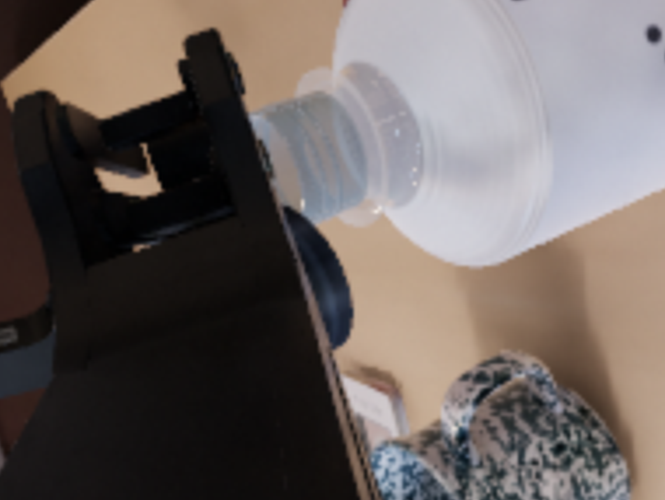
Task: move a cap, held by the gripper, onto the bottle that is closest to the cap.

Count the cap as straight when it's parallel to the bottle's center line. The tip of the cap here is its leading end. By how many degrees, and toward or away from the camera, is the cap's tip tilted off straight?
8 degrees, away from the camera.
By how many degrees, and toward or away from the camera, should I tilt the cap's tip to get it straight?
8 degrees, toward the camera.
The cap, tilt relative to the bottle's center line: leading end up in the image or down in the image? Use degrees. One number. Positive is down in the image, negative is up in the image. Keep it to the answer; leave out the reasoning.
-5
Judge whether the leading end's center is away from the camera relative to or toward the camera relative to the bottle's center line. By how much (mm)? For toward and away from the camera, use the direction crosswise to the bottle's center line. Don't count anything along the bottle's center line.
toward, 4.8 mm
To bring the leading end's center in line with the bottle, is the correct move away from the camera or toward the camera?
away
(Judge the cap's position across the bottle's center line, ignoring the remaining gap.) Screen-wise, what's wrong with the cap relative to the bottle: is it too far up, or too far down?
It's too far down on the screen.
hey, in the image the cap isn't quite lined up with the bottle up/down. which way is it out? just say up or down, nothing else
down
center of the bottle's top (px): (268, 173)
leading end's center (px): (297, 276)
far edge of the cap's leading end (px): (258, 288)
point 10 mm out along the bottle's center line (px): (223, 189)
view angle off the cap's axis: 58°
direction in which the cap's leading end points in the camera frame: [0.77, -0.40, 0.49]
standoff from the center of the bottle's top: 4.4 mm
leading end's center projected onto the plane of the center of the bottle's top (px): (316, 268)
